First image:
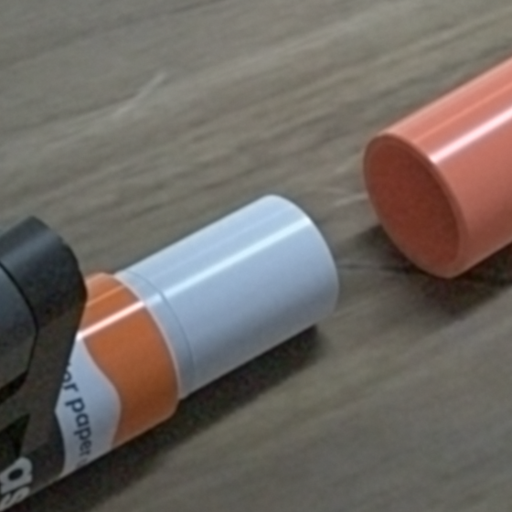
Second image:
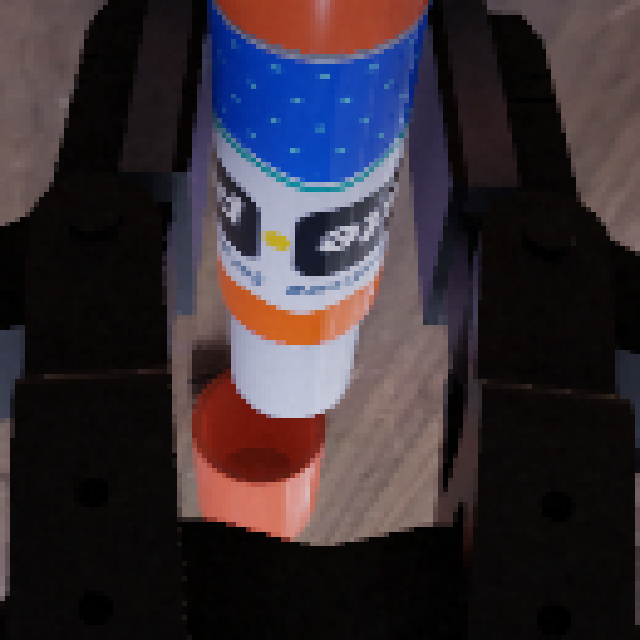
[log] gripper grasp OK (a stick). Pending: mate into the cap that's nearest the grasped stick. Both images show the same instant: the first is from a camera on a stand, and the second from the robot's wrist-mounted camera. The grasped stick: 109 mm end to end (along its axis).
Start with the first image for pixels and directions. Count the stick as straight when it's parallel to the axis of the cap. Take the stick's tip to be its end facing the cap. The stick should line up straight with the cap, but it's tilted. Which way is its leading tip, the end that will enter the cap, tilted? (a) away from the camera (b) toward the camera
a
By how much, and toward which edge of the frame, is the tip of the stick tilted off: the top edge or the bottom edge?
2.0° toward the bottom edge
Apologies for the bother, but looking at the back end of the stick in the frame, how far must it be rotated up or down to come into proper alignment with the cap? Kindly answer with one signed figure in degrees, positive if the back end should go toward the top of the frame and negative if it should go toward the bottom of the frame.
-2.0°
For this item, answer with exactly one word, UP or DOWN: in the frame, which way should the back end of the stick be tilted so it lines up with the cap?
DOWN
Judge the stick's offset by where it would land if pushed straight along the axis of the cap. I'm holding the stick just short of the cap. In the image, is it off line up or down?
up
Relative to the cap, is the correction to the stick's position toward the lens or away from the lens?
Toward the lens
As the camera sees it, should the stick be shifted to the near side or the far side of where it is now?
the near side
